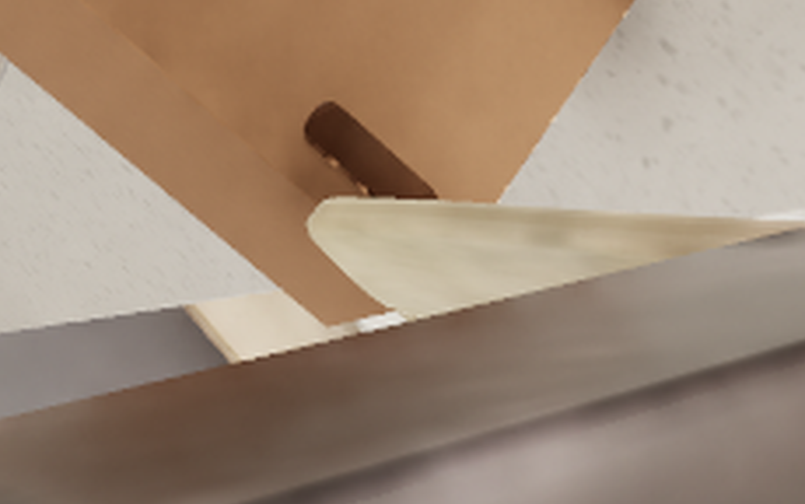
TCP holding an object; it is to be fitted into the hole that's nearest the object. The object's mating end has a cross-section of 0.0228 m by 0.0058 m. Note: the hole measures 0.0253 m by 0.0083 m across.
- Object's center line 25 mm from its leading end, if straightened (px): (424, 230)
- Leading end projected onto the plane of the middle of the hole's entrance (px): (329, 259)
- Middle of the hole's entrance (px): (372, 167)
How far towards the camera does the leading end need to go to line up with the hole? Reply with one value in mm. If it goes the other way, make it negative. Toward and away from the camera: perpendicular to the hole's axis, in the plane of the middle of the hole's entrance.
-12.2
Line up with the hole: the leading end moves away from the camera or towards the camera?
Away
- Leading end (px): (347, 254)
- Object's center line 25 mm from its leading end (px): (433, 263)
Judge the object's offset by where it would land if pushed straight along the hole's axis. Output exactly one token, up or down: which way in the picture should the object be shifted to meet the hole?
up
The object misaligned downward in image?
Yes
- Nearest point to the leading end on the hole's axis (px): (390, 160)
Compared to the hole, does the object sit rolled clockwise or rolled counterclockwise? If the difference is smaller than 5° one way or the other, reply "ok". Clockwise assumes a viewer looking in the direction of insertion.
ok
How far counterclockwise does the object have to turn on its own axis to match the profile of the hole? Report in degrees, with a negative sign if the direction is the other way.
0
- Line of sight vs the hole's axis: 28°
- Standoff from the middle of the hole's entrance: 6.3 mm
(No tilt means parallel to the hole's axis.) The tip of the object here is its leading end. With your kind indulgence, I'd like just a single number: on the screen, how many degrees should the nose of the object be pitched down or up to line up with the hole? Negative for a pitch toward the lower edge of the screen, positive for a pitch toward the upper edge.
-11°
